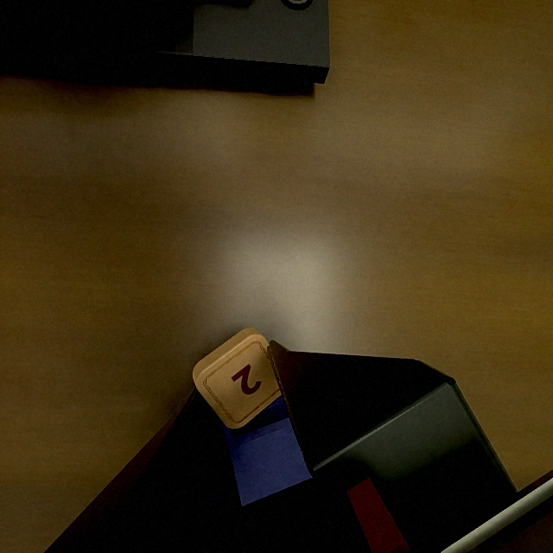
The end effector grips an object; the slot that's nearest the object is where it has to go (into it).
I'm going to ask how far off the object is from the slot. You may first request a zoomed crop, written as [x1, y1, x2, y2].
[120, 280, 360, 520]
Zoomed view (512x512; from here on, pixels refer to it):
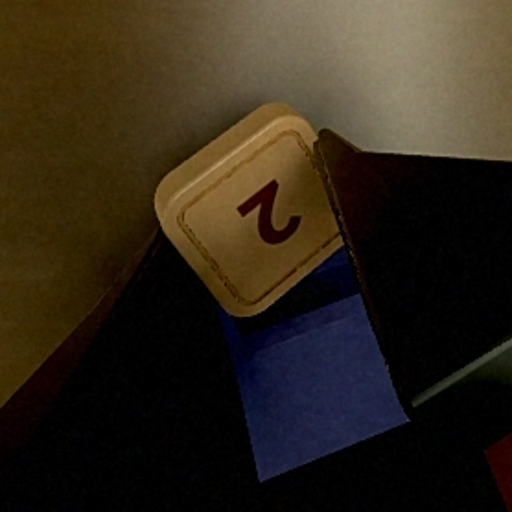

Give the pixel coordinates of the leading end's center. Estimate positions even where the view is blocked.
(300, 263)

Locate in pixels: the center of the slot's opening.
(303, 296)

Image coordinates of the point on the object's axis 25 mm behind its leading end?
(228, 161)

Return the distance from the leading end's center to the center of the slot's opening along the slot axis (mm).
13.9 mm

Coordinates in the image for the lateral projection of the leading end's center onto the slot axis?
(284, 238)

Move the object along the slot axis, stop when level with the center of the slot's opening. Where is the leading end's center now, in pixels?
(320, 324)

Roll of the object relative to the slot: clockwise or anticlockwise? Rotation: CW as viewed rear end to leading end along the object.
anticlockwise

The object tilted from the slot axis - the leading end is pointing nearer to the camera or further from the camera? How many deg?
further, 1°

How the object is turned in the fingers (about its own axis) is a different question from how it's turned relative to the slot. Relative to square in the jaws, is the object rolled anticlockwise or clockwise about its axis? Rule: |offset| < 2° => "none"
anticlockwise

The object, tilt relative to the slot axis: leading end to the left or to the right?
right

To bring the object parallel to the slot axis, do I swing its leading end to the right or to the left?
left

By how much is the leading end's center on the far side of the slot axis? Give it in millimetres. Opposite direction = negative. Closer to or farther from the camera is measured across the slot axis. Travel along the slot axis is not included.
-8.4
